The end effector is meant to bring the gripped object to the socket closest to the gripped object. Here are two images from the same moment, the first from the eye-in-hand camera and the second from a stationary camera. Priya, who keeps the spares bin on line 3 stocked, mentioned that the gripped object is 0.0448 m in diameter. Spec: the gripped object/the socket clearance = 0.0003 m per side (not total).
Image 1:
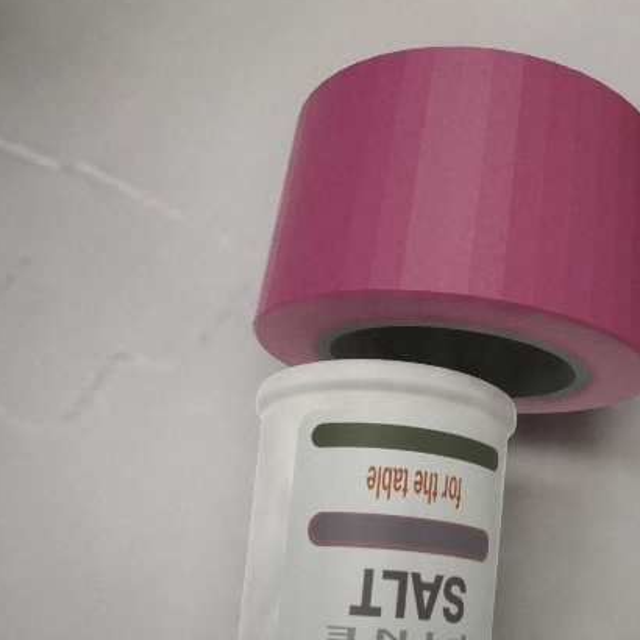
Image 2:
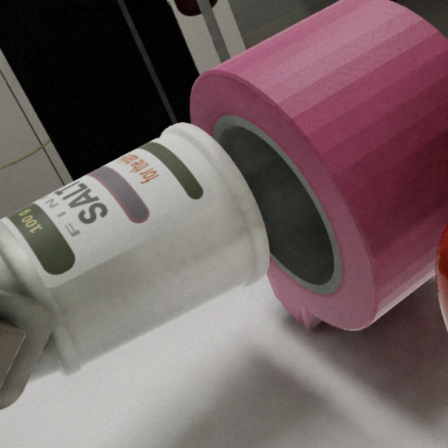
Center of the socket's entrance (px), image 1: [451, 367]
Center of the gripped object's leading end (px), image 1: [389, 401]
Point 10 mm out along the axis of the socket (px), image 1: [445, 420]
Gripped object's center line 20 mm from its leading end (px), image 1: [377, 517]
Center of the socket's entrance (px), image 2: [272, 207]
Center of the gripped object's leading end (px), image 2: [218, 202]
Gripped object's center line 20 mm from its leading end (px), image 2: [150, 239]
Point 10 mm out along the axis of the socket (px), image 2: [240, 228]
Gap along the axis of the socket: 8.8 mm
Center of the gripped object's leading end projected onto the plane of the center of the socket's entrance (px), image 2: [246, 185]
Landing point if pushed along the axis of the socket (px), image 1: [395, 353]
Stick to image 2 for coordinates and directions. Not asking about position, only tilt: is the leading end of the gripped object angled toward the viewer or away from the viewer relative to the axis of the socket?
Away
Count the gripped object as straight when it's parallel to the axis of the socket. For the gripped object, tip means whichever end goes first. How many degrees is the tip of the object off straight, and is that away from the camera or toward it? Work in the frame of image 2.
4°, away from the camera
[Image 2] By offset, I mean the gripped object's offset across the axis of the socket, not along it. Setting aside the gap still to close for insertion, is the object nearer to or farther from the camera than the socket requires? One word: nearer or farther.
farther
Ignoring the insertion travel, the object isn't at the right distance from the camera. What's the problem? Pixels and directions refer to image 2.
It's too far from the camera.
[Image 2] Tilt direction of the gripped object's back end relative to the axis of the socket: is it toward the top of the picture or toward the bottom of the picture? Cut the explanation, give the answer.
Up
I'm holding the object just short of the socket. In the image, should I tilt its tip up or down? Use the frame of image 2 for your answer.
Up
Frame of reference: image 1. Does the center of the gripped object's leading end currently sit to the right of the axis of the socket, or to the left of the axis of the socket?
Left
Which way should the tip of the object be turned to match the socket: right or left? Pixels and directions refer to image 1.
Right
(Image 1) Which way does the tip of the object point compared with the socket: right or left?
Left
